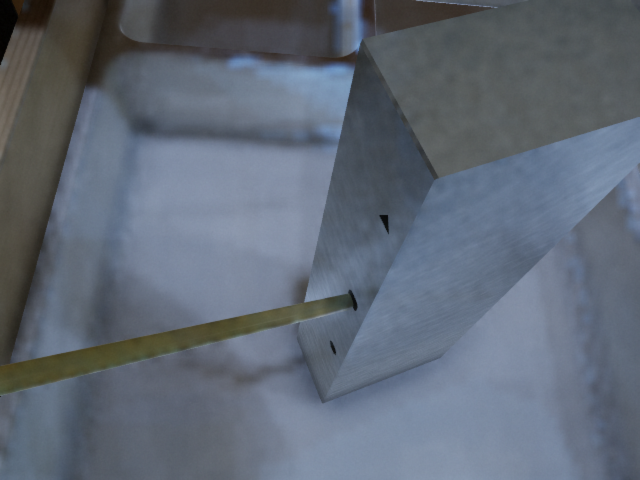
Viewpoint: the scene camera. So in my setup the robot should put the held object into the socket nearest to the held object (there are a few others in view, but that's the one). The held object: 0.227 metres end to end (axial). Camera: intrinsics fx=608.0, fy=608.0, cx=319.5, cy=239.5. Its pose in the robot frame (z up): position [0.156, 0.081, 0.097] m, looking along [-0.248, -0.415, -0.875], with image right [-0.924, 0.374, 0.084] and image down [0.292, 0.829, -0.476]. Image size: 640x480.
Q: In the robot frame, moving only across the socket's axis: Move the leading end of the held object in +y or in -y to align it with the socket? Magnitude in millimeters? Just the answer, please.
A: -y, 1.0 mm
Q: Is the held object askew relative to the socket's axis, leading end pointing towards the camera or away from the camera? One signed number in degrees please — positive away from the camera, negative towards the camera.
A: 11
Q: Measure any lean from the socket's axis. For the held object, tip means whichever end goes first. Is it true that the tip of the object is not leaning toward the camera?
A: Yes
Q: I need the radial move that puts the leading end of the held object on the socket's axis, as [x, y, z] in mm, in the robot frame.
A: [0.0, -1.0, -2.7]
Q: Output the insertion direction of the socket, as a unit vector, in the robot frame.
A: [-1.00, 0.00, 0.00]
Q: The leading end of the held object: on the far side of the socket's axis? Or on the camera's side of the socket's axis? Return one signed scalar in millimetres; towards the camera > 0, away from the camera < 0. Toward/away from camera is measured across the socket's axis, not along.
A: 2.9
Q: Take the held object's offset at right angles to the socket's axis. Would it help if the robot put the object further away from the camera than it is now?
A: Yes
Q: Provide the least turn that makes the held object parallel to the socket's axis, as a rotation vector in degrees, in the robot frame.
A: [0, 12, 2]
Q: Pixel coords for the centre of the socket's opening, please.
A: (352, 300)
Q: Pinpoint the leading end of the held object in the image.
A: (349, 301)
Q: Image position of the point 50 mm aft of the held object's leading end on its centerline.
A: (158, 344)
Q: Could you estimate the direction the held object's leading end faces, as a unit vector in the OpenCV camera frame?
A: [0.90, -0.16, 0.41]
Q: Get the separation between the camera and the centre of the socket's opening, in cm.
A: 16.5 cm
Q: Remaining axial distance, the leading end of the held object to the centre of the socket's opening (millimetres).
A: 1.8 mm
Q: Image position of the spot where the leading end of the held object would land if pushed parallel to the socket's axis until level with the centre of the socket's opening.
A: (355, 299)
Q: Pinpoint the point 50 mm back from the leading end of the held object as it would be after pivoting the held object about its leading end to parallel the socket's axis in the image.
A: (161, 366)
